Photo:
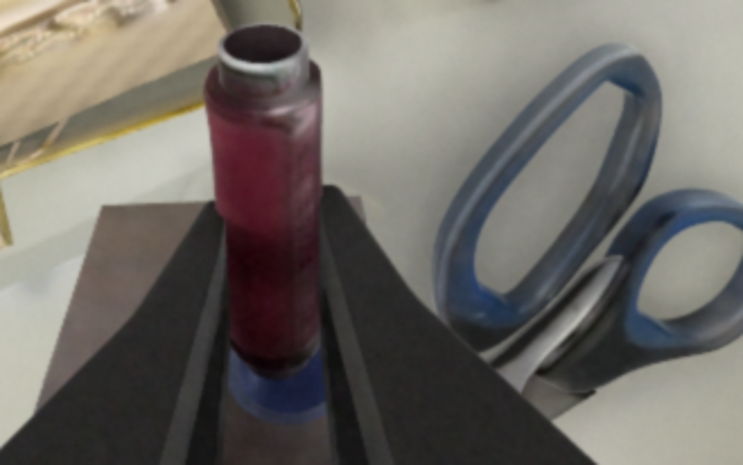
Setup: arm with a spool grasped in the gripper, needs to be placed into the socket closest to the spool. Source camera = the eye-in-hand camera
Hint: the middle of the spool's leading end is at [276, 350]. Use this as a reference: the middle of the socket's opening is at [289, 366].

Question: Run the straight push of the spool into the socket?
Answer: No. Swing the spool's tail end 4° away from the camera, pivoting on its leading end. Shift the spool 2 mm right and 3 mm towards the camera. Then guide it straight in.
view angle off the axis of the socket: 41°
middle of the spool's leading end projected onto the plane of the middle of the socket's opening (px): [276, 354]
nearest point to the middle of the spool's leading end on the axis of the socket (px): [289, 362]
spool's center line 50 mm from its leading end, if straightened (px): [262, 97]
